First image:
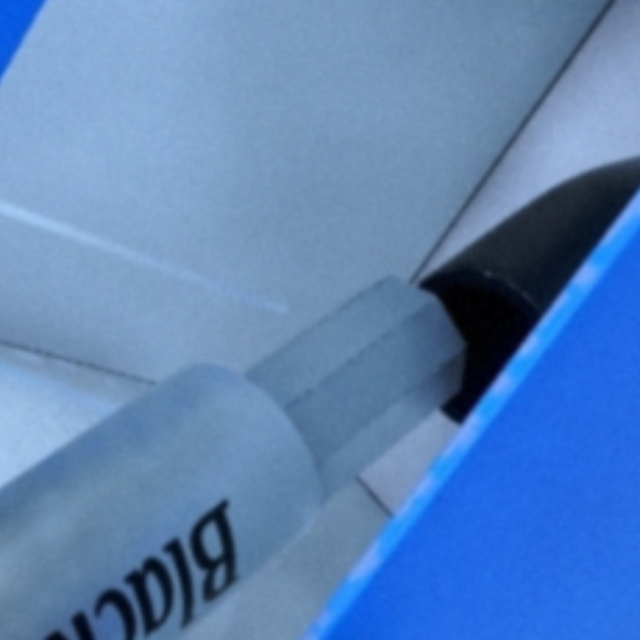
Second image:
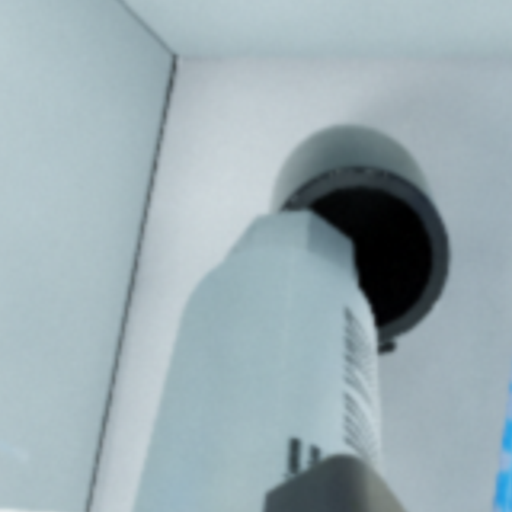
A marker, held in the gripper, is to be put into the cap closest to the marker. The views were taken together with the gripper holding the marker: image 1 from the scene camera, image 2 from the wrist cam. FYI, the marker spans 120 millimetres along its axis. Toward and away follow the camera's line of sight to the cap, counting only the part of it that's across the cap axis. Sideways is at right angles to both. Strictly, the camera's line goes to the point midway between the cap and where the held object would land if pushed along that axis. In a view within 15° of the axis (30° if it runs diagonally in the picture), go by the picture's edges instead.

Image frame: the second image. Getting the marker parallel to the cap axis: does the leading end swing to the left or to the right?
Left
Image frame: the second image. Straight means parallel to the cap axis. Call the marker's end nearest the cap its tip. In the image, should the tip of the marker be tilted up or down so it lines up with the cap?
down
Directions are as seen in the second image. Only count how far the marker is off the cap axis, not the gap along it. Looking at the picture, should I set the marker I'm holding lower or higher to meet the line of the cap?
higher
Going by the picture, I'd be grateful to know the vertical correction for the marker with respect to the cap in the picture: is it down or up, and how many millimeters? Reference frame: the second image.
Up, 1.1 mm
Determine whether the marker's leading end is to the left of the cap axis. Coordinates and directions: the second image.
Yes
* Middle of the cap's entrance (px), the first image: (481, 357)
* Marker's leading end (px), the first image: (409, 341)
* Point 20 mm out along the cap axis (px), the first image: (384, 439)
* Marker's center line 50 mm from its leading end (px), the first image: (94, 581)
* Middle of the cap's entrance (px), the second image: (358, 258)
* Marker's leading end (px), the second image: (291, 274)
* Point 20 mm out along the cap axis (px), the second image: (364, 302)
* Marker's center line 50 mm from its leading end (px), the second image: (276, 425)
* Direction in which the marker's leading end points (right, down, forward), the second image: [0.00, -0.26, 0.97]
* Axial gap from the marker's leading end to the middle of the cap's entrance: 2.8 mm
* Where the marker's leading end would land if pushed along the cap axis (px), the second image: (291, 268)
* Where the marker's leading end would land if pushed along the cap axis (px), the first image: (422, 331)
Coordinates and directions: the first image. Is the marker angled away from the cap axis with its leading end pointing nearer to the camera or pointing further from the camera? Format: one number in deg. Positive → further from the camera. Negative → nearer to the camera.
-3
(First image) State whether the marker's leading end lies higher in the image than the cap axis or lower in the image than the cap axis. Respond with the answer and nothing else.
Higher
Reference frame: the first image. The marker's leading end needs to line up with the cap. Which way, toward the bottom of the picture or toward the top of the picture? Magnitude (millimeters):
Down, 6.6 mm
